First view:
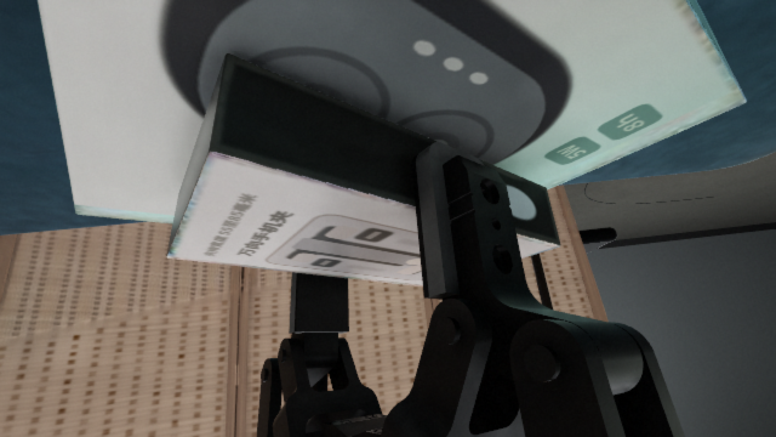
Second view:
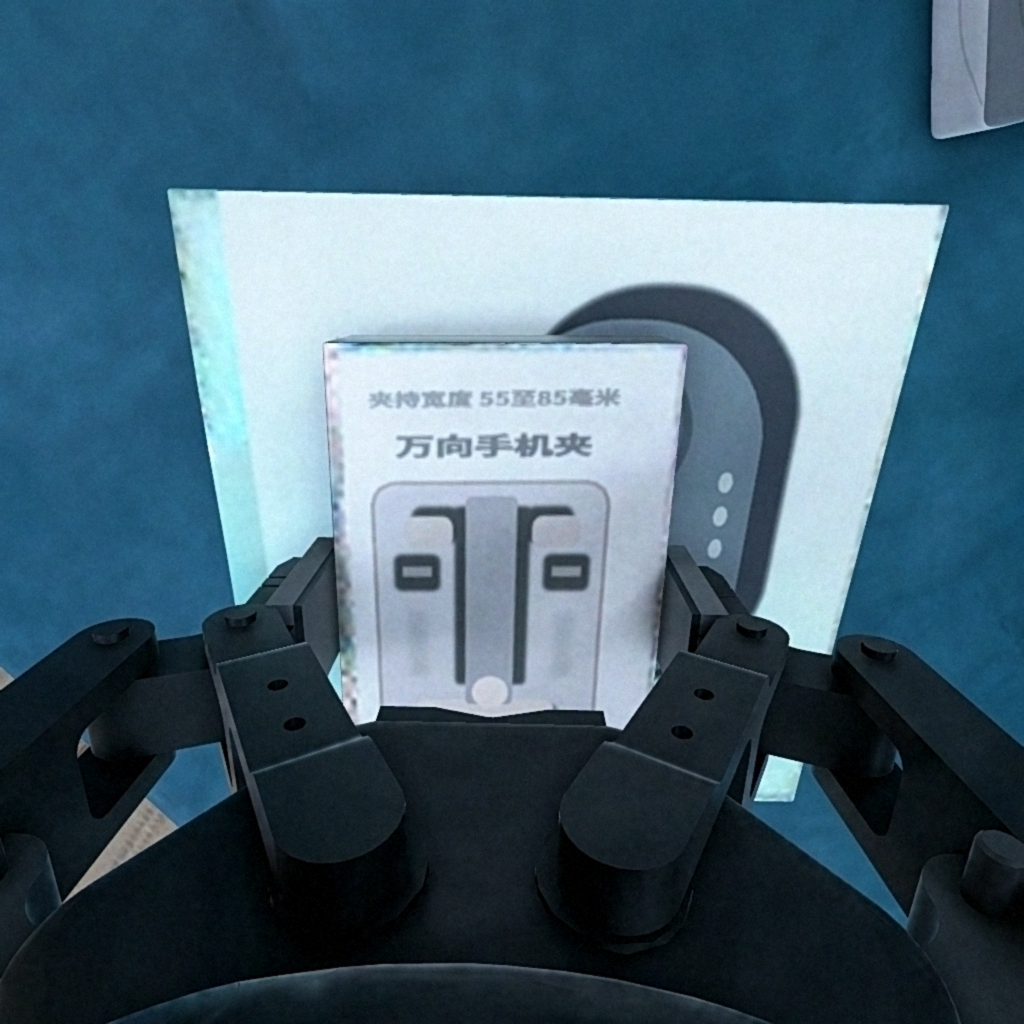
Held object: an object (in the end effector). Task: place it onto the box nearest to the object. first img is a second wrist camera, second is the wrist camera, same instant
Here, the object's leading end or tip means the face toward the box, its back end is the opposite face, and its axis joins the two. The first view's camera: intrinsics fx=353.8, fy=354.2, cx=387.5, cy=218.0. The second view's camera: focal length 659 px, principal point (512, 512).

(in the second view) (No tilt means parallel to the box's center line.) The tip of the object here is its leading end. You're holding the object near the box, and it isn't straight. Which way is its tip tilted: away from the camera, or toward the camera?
away

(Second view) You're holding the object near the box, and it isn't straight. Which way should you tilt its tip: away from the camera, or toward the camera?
toward

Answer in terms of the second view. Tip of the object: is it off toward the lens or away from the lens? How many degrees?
Away from the lens, 4°

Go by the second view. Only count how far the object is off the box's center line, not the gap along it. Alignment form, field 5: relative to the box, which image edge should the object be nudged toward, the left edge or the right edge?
Right edge

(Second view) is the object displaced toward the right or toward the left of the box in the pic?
toward the left

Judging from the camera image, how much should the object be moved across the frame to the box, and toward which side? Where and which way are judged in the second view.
10 mm toward the right

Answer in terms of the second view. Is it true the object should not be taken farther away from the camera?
Yes
